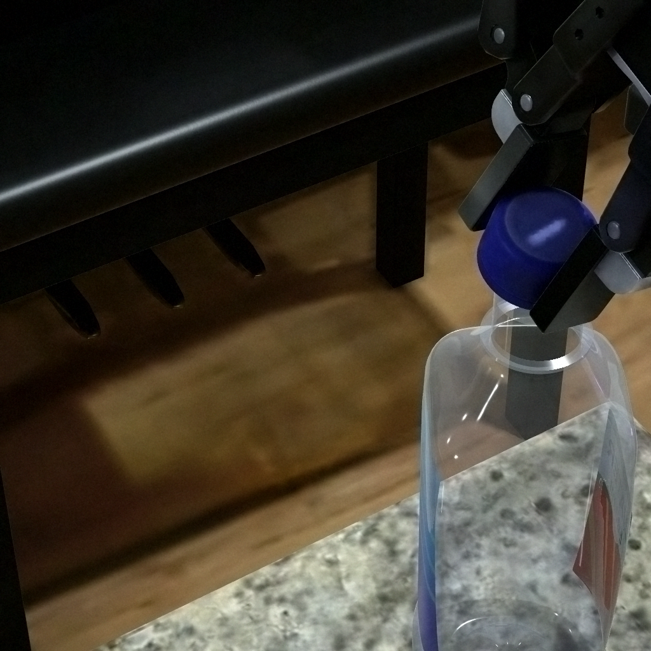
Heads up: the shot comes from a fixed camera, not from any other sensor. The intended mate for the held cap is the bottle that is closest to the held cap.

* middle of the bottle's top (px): (540, 294)
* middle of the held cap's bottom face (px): (531, 264)
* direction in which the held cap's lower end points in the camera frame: [-0.18, 0.54, 0.82]
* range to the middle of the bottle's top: 56.9 cm
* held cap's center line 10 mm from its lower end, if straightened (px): (534, 237)
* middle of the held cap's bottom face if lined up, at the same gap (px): (543, 261)
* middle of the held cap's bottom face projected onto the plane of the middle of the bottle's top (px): (528, 296)
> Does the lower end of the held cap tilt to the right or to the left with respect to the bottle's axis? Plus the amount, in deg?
12° left
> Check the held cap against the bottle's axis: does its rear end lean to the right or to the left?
right
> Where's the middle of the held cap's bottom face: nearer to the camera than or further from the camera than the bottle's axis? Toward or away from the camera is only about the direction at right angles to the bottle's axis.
nearer
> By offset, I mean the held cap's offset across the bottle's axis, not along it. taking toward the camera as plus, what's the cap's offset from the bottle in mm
+1.6 mm
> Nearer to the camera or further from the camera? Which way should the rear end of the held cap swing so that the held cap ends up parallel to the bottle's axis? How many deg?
10° further
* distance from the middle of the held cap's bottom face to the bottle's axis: 3.4 mm
